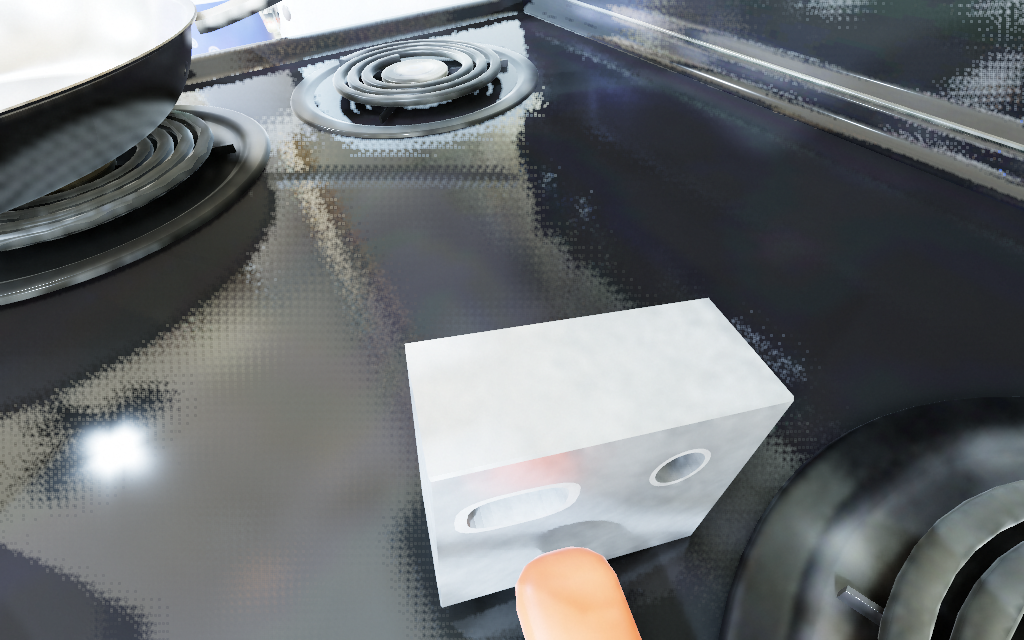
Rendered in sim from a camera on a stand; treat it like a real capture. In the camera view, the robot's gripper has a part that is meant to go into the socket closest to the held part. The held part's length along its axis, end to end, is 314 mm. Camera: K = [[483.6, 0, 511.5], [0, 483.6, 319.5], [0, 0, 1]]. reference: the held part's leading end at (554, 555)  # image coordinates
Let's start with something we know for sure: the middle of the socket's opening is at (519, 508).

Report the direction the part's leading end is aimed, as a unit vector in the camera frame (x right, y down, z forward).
[-0.28, -0.66, 0.70]
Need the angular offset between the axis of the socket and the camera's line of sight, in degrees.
66.9 deg
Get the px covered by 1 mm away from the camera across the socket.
2.5
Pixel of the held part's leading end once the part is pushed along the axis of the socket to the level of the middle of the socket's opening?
(541, 517)
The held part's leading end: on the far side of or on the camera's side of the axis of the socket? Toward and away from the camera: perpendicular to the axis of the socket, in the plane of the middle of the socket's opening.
Far side
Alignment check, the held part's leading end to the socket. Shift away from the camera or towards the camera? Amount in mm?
Towards, 7 mm
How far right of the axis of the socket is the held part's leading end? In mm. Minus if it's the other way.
3
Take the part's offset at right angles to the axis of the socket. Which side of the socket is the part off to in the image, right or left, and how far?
Right, 3 mm
